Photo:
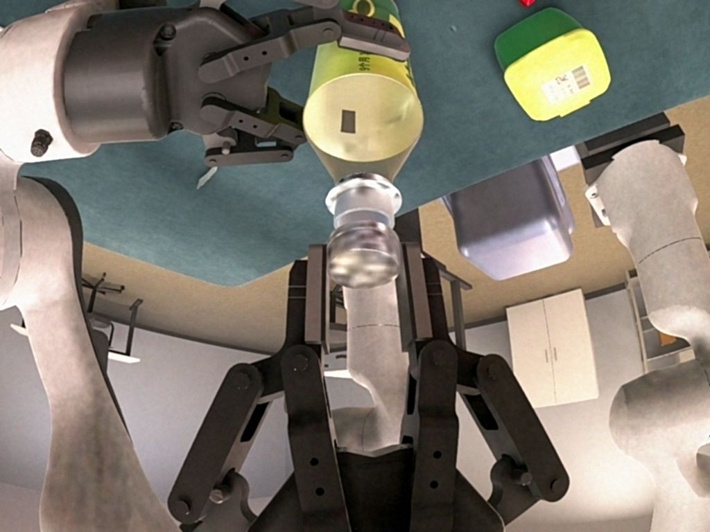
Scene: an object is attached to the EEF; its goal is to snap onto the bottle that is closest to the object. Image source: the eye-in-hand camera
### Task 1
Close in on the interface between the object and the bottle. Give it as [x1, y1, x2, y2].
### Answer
[320, 160, 440, 280]
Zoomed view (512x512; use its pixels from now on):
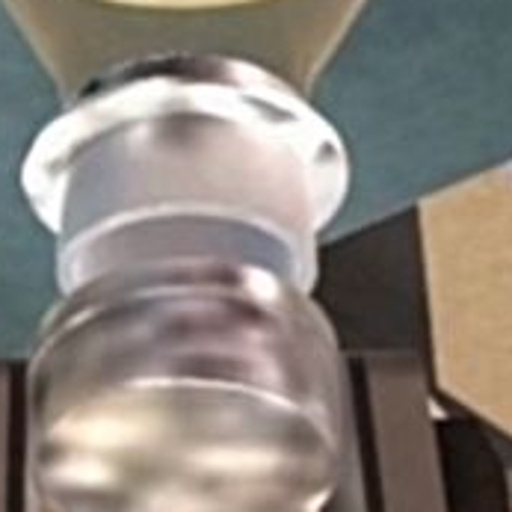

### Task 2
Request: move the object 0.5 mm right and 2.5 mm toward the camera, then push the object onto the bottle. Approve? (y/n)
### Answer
No. That move goes the wrong way. Swing the object's tail end 12° away from the camera, pivoting on its leading end. Move the object 0.5 mm right and 2.5 mm away from the camera. Then push it straight on.

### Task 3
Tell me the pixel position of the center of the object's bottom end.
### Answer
(182, 363)

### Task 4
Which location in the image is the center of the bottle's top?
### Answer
(186, 279)

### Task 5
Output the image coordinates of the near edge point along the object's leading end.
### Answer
(179, 256)

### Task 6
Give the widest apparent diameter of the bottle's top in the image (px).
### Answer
259 px

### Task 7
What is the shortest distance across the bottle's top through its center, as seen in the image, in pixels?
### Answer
133 px

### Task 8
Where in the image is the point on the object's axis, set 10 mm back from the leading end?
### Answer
(187, 453)

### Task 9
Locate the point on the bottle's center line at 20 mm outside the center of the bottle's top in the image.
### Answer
(189, 473)

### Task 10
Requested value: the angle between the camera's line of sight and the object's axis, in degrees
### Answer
50°

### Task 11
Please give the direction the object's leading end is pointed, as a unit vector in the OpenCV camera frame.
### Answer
[-0.03, -0.81, 0.59]

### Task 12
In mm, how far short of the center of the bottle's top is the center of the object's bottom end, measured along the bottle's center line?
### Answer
10.3 mm

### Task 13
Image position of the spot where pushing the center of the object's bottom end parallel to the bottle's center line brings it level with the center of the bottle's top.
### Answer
(181, 265)
